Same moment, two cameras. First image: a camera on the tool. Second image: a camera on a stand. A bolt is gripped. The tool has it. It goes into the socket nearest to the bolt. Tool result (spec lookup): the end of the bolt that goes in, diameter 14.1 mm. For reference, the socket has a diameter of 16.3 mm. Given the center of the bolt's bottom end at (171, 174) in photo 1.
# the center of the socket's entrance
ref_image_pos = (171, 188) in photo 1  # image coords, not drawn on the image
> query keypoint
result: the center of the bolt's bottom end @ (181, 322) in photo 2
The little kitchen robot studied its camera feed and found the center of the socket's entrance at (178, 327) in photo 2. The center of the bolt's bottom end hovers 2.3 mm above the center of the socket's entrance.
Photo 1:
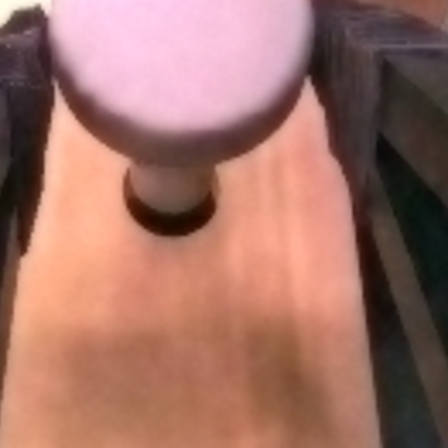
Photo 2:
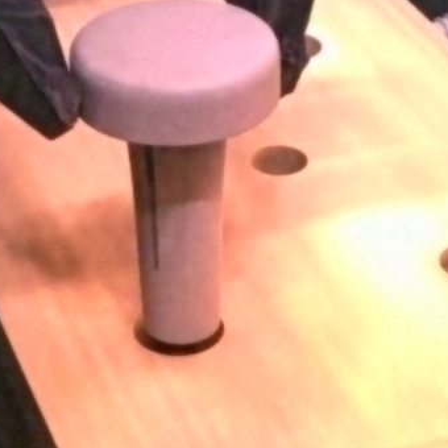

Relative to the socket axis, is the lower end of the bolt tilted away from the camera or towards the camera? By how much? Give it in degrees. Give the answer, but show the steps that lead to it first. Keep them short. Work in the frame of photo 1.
If it were straight, the bolt would be seen about 22° from end-on
It's seen about 21° from end-on
Its tail end leans 22 - 21 = 1° towards the camera, so its lower end points away from the camera
=> 1° away
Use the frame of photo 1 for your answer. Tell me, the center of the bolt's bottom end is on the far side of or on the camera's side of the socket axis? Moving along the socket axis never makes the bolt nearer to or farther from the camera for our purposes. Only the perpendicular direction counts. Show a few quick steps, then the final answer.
Photo 1: lower end at (171, 174), socket at (171, 188)
Photo 2: lower end at (181, 322), socket at (178, 327)
Let g be the gap along the axis, d the offset away from photo 1's camera, and s the offset to the right in photo 1
s ≈ -0.2 mm
In photo 1 it looks 2.4 mm out along the axis: 0.36 g + 0.93 d = 2.4
In photo 2 it looks 0.9 mm out along the axis: 0.8 g - 0.58 d - 0.16 s = 0.9
Solving: g = 2.3 mm, d = 1.7 mm
=> Far side
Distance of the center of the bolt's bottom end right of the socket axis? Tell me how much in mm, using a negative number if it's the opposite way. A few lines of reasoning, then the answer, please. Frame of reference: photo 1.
Lower end at (171, 174), socket at (171, 188)
Gap along the axis ≈ 2.3 mm
Pushed straight in, it lands at (171, 179)
Its miss has a component of 1.0 px left
Scale that way ≈ 5.95 px/mm
Offset = 1.0 / 5.95 = 0.2 mm
=> -0.2
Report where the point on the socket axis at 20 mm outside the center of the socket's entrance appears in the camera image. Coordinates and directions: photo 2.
(177, 235)
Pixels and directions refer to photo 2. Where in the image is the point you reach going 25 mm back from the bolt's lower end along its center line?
(178, 203)
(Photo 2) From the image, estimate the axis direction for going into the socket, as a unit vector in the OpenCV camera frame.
[0.01, 0.81, 0.59]
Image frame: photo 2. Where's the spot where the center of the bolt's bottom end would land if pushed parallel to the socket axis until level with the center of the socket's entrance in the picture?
(181, 333)
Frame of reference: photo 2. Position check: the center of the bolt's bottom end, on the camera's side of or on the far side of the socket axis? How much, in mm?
1.6 mm to the camera's side
